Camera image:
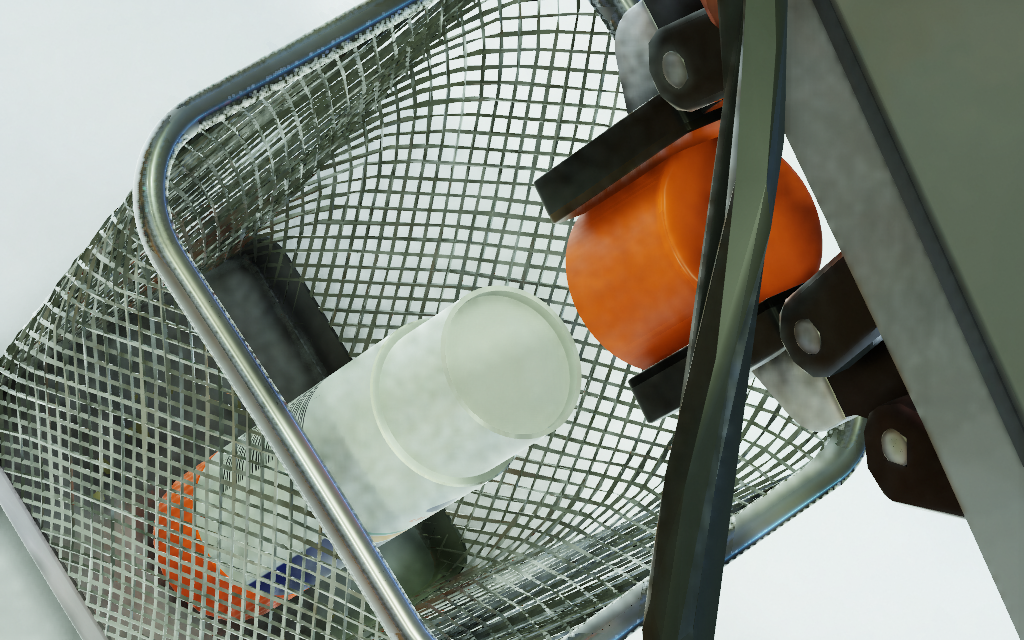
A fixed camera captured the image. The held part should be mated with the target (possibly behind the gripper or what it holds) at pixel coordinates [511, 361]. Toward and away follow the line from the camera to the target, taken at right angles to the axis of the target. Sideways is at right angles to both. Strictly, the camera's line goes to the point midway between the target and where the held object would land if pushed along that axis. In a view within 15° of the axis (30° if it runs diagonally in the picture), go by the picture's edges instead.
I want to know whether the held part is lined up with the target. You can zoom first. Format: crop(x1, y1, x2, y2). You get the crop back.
crop(340, 110, 780, 550)
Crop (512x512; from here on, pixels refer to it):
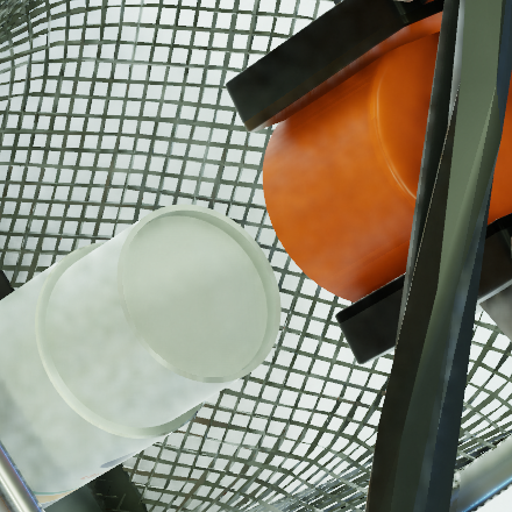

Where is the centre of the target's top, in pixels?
[199, 293]

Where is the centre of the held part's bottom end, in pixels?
[358, 199]

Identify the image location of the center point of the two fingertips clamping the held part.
[351, 202]

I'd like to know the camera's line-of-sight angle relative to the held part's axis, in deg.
38

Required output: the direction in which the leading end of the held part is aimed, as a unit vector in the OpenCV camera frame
[-0.49, 0.32, 0.81]

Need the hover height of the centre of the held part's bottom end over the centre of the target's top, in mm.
31.5

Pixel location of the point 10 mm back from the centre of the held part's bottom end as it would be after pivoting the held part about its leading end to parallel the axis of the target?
[401, 172]

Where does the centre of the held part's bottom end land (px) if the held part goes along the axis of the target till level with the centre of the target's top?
[230, 280]

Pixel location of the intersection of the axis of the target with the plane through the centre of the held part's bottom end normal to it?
[327, 212]

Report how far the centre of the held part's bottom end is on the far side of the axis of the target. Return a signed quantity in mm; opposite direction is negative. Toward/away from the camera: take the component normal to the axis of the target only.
5.0

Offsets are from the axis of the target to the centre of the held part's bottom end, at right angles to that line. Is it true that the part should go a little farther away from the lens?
No

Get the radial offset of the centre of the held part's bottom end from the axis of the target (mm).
5.1
